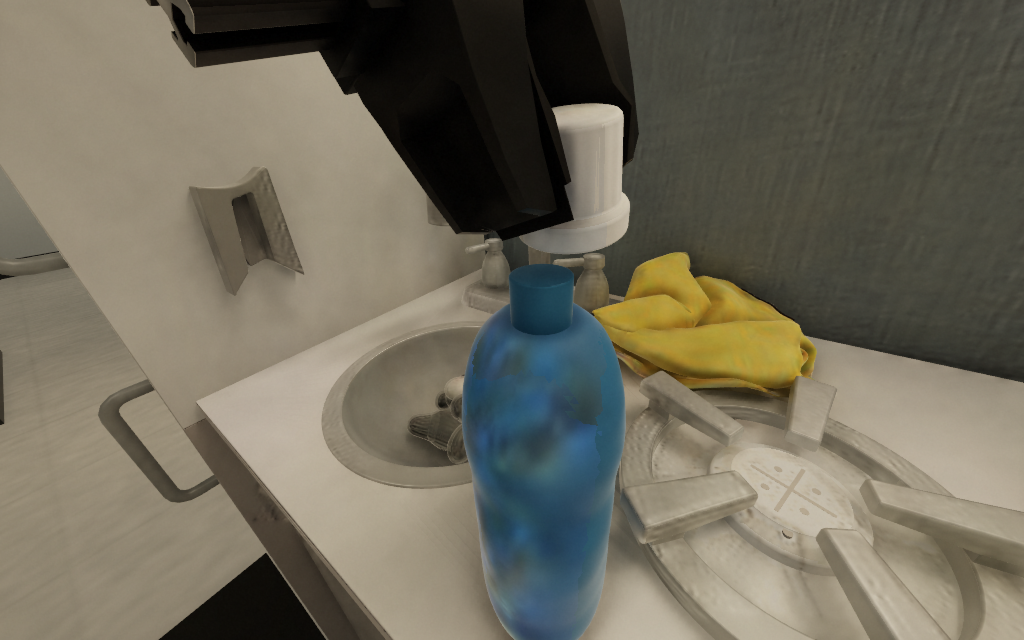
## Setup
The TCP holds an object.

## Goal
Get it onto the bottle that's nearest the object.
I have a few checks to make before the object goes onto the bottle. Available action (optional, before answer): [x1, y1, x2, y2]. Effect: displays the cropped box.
[460, 90, 700, 330]
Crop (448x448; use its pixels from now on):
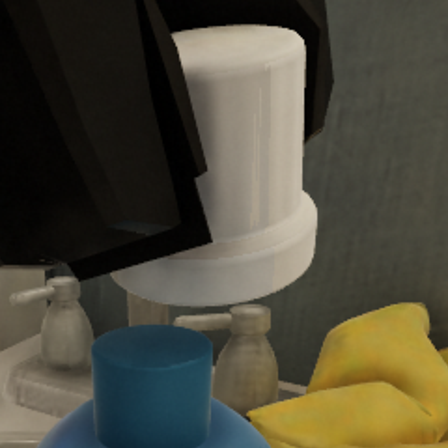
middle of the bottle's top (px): (151, 343)
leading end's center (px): (207, 256)
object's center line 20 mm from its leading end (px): (205, 82)
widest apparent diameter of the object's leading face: 206 px
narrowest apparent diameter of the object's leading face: 93 px
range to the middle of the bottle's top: 8.2 cm
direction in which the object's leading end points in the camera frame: [0.13, 0.75, 0.65]
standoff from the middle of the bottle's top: 9.2 mm
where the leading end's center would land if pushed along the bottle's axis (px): (205, 326)
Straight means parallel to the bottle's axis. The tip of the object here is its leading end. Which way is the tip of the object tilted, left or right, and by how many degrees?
Right, 3 degrees
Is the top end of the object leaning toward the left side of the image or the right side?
Left side
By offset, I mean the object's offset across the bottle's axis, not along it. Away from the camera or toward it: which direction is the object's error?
Away from the camera.
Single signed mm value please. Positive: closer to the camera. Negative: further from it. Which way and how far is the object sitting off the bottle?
-6.3
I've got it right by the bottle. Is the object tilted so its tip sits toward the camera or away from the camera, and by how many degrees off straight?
Tip away from the camera, 13°
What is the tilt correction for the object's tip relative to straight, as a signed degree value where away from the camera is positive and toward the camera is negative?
-13°
